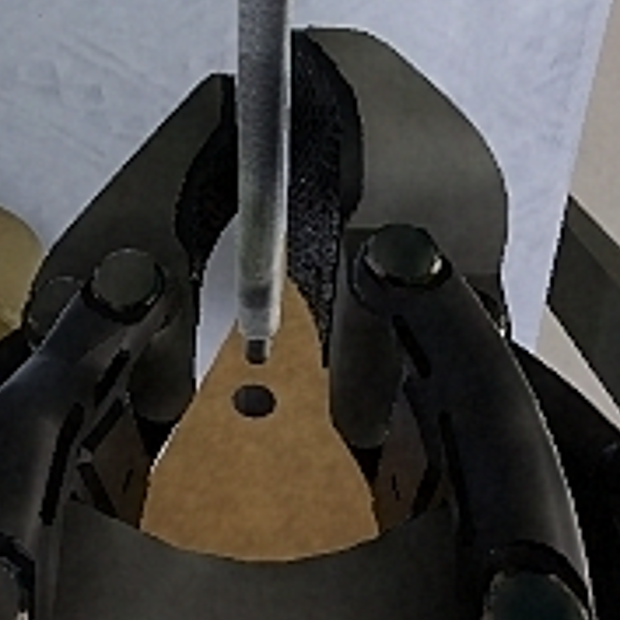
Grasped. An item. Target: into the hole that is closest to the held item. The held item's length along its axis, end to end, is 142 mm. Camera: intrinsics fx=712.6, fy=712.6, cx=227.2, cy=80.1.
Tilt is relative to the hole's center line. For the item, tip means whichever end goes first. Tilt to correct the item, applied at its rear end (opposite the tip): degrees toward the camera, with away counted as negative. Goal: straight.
-9°
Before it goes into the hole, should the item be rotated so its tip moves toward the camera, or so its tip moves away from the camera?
It should be rotated so its tip moves toward the camera.
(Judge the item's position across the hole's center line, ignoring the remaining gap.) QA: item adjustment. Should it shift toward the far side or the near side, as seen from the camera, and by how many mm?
Far side, 3.8 mm
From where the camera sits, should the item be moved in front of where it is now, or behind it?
behind
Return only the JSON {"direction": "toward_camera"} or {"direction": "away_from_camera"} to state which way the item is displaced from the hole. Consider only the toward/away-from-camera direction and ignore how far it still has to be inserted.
{"direction": "toward_camera"}
